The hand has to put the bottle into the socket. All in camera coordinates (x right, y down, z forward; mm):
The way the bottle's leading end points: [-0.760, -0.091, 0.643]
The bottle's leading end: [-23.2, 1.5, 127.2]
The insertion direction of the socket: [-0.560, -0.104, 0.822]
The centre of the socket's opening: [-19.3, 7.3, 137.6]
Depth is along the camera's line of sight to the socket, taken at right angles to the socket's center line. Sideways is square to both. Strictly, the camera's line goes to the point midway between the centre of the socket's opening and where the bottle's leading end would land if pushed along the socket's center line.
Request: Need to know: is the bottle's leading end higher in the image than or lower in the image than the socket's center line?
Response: higher
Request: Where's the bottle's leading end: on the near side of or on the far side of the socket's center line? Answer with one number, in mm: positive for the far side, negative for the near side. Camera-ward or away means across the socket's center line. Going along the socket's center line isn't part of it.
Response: -10.5
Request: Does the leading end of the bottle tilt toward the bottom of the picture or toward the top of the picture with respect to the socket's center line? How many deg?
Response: 4.9° down
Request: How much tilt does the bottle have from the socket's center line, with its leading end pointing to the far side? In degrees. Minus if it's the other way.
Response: -14.7
